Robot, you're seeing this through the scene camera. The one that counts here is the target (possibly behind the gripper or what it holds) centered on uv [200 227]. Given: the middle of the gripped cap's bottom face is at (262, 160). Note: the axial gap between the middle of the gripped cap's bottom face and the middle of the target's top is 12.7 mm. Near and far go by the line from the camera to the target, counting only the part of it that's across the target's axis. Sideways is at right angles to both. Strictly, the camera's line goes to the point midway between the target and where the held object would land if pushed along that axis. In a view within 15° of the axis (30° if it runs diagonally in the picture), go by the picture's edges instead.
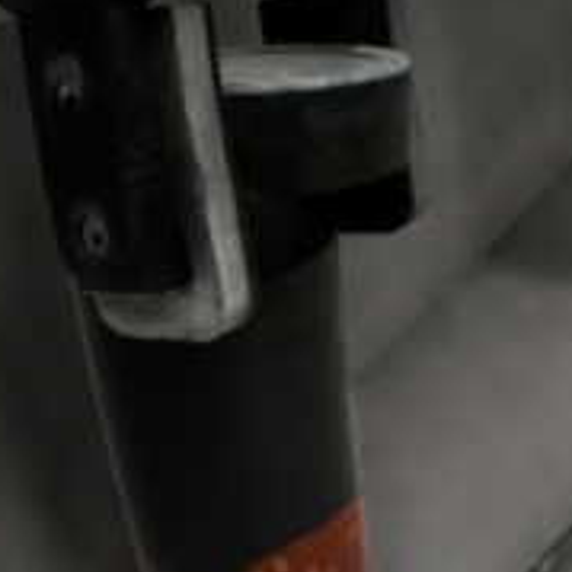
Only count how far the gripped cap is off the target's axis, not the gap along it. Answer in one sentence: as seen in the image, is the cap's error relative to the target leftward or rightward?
Its error is rightward.
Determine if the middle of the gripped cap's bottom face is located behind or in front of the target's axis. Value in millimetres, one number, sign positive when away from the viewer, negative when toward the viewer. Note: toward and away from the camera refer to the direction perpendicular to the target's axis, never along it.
-8.9
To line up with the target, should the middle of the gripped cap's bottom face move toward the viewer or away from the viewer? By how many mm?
away, 8.9 mm
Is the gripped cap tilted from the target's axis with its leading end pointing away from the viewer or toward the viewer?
toward
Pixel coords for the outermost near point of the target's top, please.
(203, 293)
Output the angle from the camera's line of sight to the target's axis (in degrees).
66°
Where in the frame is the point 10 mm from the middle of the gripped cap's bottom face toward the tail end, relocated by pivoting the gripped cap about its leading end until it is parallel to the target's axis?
(257, 86)
